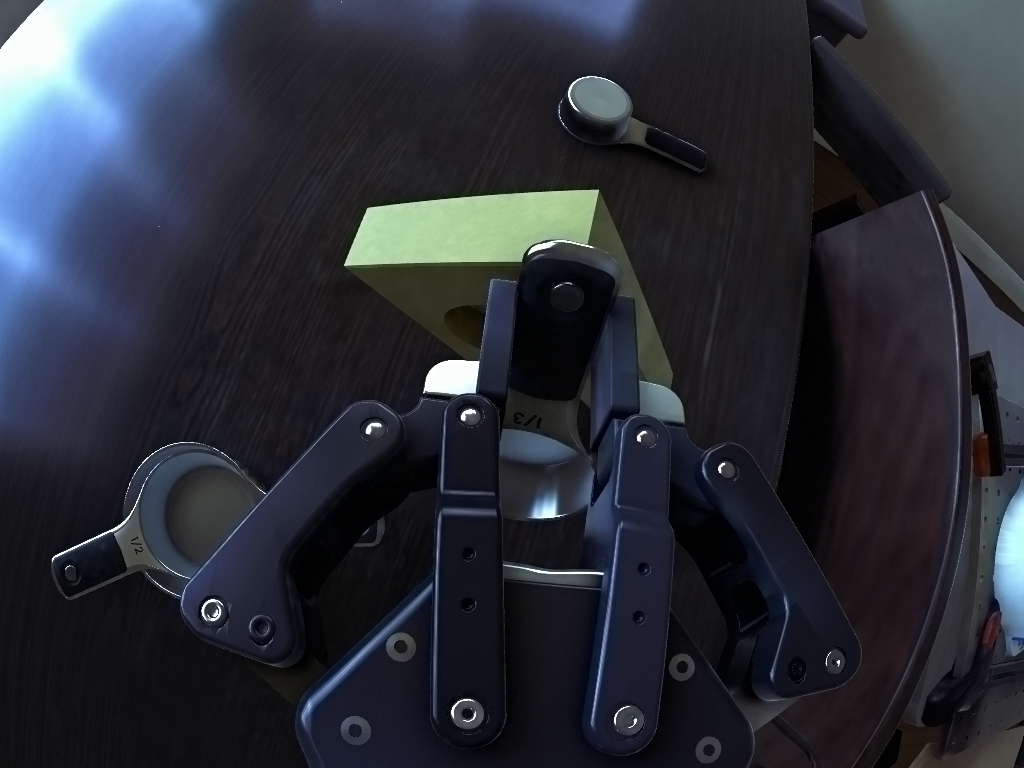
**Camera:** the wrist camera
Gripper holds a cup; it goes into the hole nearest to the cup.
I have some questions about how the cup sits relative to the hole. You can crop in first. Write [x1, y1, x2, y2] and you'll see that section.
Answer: [350, 230, 710, 590]
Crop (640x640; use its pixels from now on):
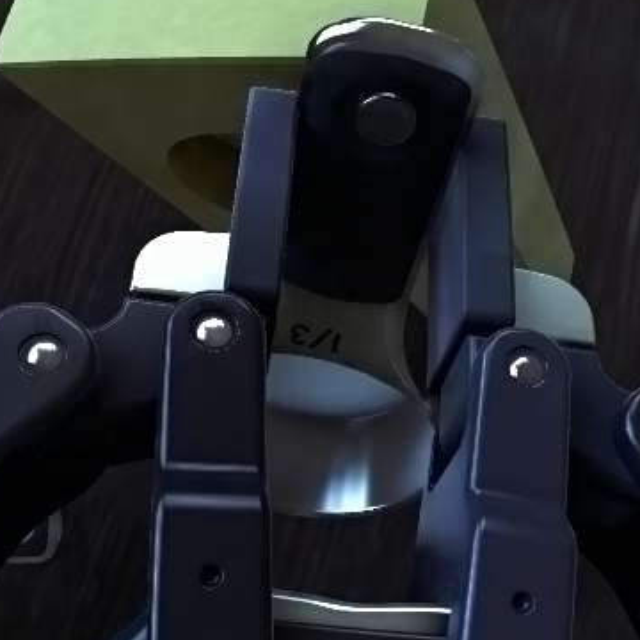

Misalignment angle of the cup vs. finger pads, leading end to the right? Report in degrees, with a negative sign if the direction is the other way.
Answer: +6

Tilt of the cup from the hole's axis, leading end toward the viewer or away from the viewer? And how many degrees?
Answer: away, 28 degrees

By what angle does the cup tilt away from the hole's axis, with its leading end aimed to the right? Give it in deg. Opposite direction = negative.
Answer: -1

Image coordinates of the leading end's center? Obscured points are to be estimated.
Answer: (314, 342)

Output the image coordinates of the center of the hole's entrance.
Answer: (295, 193)

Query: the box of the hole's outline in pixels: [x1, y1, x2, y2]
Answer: [166, 133, 427, 242]

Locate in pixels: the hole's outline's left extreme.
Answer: (166, 161)

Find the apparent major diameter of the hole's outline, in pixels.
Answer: 268 px

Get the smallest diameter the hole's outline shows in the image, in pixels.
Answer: 88 px

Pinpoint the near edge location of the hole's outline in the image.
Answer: (303, 143)

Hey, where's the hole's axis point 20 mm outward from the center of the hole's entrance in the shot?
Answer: (274, 273)

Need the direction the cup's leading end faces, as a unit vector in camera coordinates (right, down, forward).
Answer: [0.17, -0.73, 0.67]

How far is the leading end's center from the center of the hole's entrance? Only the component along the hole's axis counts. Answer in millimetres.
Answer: 33.6 mm

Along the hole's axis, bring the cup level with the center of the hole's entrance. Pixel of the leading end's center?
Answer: (347, 205)

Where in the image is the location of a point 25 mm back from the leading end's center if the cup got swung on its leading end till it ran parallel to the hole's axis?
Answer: (287, 449)
